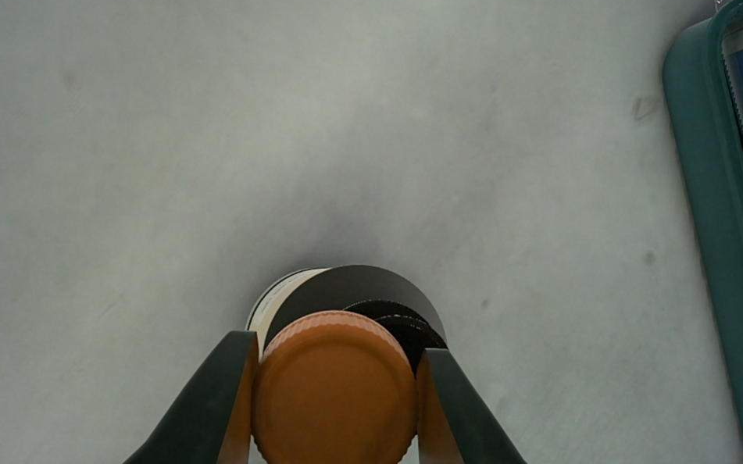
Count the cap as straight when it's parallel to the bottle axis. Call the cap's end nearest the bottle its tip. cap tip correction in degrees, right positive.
-10
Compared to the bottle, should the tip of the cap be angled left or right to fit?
Left.
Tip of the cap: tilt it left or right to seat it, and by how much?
Left by 10°
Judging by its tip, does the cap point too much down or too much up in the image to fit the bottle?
up
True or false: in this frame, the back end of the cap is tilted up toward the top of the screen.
False
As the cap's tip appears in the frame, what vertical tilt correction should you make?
Tip tilted down
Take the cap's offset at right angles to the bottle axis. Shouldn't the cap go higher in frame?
Yes
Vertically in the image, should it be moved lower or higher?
Higher
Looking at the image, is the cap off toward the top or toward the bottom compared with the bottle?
It's off toward the bottom of the image.
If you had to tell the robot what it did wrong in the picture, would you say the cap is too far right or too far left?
I'd say it's too far left.
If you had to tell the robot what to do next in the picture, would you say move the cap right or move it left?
I'd say move it right.
